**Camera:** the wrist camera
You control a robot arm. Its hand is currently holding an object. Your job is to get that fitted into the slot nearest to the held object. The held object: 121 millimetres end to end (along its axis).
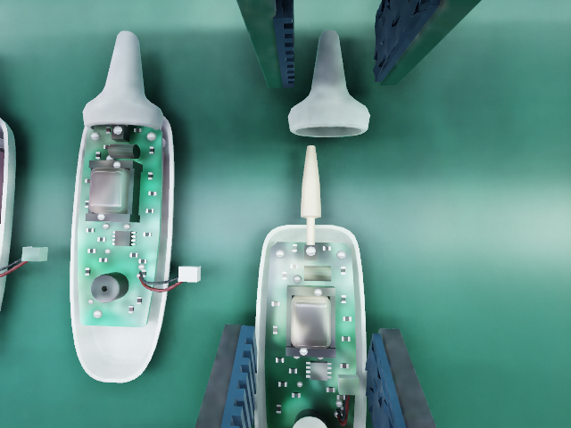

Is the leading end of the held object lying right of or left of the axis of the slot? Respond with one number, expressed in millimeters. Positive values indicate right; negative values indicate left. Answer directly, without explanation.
-5.8
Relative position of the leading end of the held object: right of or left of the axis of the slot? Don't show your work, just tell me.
left
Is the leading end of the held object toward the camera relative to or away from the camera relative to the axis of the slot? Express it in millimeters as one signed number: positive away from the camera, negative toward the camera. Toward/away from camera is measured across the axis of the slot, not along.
2.5
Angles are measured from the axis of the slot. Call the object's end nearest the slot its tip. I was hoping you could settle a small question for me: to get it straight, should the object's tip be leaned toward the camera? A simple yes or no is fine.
Yes
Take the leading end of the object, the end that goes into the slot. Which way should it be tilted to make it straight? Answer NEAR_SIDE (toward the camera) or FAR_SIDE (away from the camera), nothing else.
NEAR_SIDE
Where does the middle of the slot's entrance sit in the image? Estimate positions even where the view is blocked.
(328, 131)
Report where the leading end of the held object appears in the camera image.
(311, 146)
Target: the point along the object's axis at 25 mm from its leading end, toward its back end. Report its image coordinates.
(310, 218)
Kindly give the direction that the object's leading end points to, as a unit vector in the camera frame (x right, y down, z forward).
[0.02, -0.99, 0.15]
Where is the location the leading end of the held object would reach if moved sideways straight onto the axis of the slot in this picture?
(328, 144)
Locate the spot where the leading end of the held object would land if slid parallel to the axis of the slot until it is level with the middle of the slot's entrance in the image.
(311, 134)
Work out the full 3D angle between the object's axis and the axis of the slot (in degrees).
5
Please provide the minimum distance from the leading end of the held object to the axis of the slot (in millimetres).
6.4
